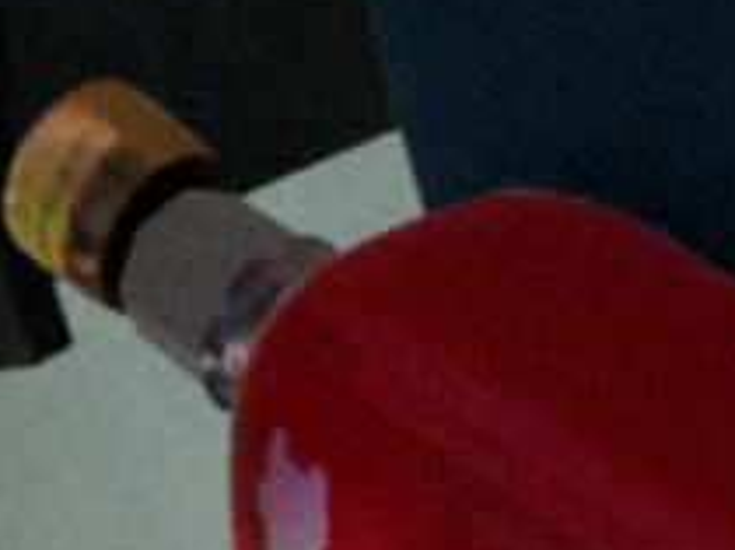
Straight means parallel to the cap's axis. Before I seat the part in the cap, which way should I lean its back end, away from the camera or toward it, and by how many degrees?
Away from the camera, by 10.2 degrees.
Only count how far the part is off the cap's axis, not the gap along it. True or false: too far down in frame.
True
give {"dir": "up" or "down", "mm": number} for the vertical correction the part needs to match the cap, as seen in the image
{"dir": "up", "mm": 2}
